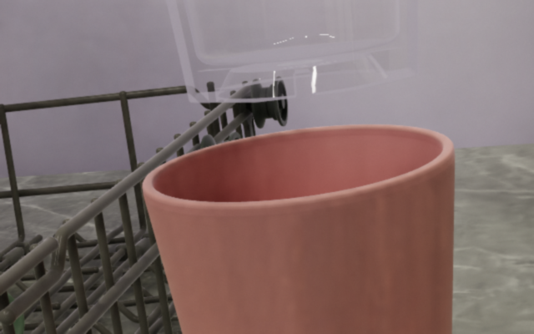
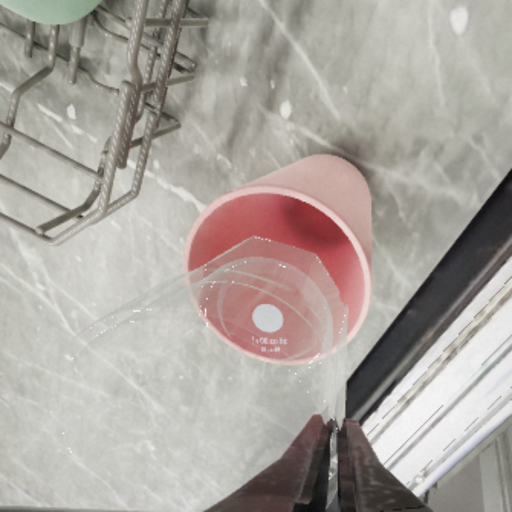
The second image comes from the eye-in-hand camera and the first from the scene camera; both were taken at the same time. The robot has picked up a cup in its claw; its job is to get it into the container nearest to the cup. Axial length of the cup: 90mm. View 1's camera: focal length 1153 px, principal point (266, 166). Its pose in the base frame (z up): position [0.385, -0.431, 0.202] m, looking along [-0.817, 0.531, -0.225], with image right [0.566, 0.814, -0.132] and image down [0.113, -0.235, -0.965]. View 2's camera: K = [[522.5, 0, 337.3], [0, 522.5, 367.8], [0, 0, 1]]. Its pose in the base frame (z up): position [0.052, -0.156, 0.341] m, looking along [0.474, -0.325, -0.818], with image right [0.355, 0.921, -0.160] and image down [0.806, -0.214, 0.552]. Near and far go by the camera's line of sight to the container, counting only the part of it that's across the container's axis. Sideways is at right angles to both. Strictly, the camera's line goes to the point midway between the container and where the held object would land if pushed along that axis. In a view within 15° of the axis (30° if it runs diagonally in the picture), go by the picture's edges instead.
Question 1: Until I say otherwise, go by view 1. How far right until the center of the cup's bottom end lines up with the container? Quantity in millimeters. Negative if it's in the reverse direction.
-4.3

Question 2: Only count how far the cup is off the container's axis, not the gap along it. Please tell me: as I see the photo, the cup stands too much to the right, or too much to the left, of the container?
Too much to the right

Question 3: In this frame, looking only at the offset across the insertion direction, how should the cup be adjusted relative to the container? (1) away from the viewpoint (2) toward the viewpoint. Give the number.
1

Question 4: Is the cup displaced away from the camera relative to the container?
No

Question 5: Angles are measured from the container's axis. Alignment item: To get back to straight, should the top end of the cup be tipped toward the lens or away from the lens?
The top end should be tipped 4° toward the lens.

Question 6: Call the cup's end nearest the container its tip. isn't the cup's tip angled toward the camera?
yes
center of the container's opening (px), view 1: (296, 159)
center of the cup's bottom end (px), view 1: (302, 85)
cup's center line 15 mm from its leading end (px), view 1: (296, 31)
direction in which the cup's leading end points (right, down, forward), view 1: [0.12, 0.98, 0.16]
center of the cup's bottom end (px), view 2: (271, 312)
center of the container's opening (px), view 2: (275, 284)
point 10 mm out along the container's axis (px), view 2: (269, 294)
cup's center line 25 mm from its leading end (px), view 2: (255, 339)
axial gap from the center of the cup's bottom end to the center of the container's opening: 21.1 mm
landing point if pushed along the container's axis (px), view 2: (283, 290)
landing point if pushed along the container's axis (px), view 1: (312, 159)

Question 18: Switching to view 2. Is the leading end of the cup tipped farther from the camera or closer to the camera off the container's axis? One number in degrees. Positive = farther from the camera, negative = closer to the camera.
4

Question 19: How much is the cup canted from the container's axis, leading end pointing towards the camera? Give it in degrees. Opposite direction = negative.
-4
